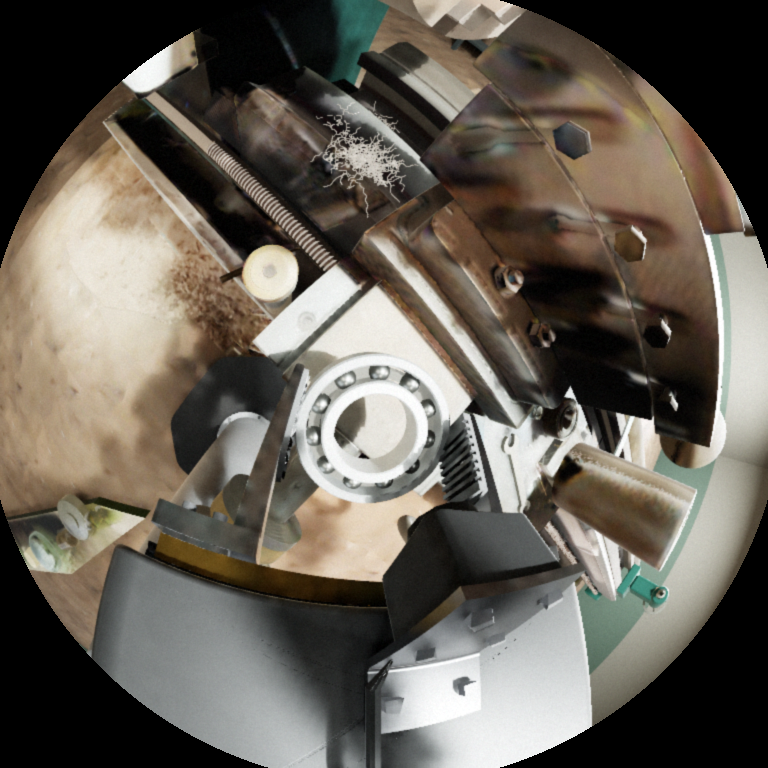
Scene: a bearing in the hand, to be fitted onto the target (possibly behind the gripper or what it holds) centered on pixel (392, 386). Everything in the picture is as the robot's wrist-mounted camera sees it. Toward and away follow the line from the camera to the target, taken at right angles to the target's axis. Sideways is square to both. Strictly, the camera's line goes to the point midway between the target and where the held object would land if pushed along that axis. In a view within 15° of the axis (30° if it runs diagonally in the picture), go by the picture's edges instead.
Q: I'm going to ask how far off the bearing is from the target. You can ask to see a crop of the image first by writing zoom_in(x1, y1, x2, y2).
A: zoom_in(120, 130, 590, 600)
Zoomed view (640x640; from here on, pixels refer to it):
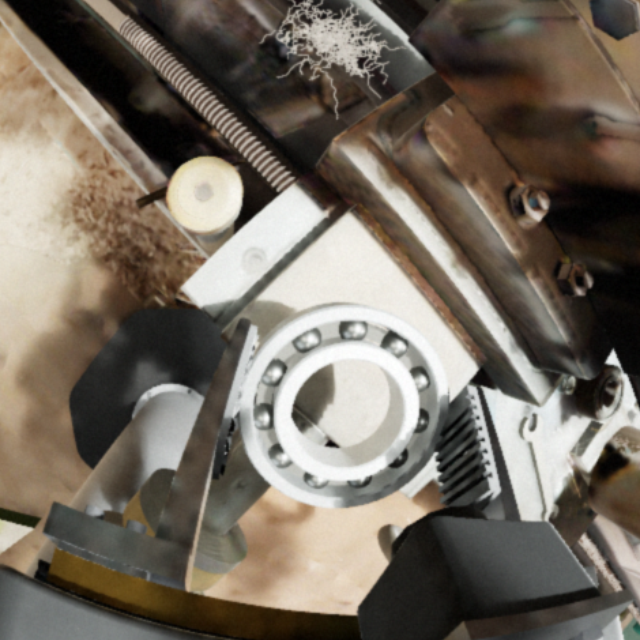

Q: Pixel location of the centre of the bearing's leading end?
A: (340, 400)

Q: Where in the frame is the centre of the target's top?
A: (371, 349)

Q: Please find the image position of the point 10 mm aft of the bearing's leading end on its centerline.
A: (345, 409)

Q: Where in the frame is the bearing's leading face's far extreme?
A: (415, 439)

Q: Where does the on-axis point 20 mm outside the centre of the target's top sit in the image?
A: (386, 355)

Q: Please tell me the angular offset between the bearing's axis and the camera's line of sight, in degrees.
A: 20.9

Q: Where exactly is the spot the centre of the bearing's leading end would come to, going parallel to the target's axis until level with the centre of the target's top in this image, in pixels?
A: (310, 372)

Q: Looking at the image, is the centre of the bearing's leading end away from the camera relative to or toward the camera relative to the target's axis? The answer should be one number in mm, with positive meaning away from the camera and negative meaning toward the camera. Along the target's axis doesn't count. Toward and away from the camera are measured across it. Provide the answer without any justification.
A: -22.1

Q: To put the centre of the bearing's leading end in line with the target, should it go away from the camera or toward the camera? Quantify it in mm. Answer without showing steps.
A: 22.1 mm away

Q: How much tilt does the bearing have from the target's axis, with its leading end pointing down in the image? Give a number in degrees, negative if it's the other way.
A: -5.4

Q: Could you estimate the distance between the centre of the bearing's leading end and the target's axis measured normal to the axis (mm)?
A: 33.4
